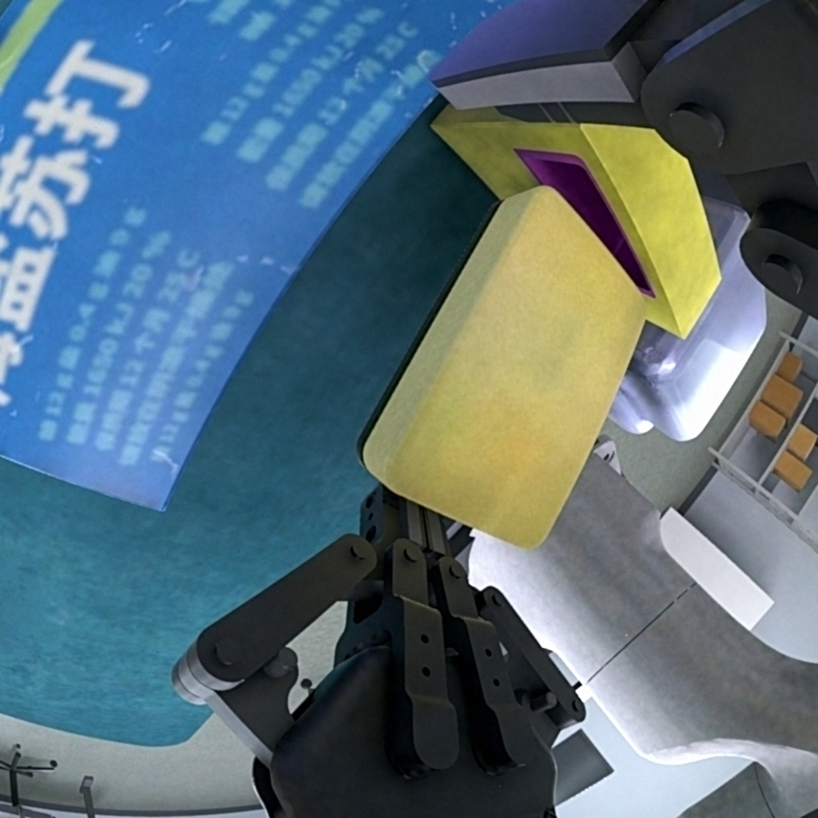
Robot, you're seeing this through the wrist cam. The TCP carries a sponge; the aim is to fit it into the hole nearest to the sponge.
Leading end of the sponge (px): (581, 249)
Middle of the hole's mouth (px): (595, 228)
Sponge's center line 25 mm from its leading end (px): (558, 300)
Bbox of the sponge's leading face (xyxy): [503, 181, 649, 301]
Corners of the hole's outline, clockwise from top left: (522, 157), (582, 165), (651, 292), (602, 271)
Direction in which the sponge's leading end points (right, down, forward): [0.48, -0.87, 0.07]
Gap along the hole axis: 11.3 mm
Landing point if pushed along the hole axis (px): (595, 228)
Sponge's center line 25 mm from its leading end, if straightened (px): (546, 298)
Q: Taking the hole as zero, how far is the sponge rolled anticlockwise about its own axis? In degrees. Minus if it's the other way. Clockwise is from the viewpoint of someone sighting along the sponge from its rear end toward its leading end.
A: 15
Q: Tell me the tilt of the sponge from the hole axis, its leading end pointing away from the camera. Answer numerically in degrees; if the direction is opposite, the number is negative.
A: 14
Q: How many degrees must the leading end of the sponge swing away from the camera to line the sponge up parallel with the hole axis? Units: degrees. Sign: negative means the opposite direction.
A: -14
